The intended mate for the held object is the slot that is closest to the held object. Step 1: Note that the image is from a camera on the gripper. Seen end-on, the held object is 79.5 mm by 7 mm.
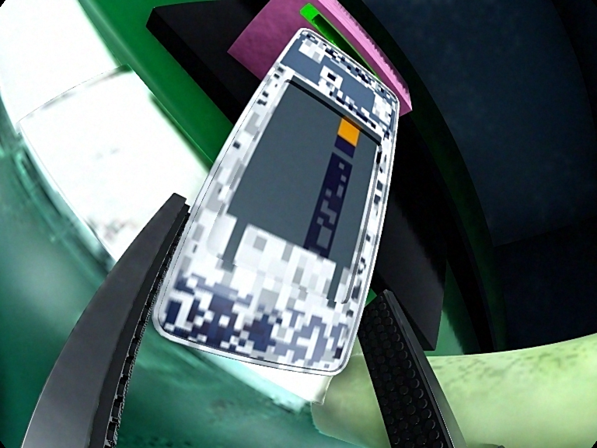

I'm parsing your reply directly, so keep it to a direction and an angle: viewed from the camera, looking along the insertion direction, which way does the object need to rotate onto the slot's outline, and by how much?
clockwise 10°
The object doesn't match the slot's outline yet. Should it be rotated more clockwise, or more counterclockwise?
It should be rotated more clockwise.
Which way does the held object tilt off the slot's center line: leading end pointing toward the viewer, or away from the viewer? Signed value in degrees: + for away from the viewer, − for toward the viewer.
-14
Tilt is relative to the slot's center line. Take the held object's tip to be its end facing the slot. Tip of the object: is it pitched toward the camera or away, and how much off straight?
Toward, 14°
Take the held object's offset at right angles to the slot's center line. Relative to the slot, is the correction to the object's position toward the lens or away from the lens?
Away from the lens
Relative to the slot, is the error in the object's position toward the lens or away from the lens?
Toward the lens
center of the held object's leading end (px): (352, 63)
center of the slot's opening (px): (354, 58)
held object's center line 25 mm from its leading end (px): (345, 86)
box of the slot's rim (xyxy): [310, 13, 392, 102]
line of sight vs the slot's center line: 18°
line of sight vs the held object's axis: 33°
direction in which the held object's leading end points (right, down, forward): [0.30, -0.90, 0.32]
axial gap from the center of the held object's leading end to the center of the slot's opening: 20.0 mm
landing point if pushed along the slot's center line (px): (355, 55)
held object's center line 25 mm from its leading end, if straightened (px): (348, 77)
